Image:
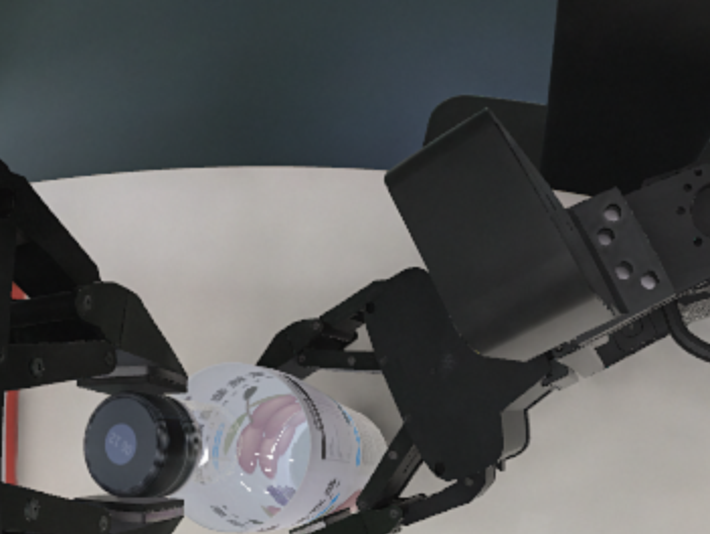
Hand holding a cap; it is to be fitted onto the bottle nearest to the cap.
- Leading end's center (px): x=159, y=446
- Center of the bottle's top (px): x=175, y=438
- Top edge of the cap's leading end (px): x=165, y=394
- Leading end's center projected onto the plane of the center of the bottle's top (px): x=162, y=446
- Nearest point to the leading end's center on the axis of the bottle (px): x=171, y=438

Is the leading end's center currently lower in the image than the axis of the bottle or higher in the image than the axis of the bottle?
Lower

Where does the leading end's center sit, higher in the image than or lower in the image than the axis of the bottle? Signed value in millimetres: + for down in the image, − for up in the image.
2.9

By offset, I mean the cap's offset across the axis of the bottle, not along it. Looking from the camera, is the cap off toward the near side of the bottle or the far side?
Far side

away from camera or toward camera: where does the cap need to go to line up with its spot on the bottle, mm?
toward camera, 4.4 mm
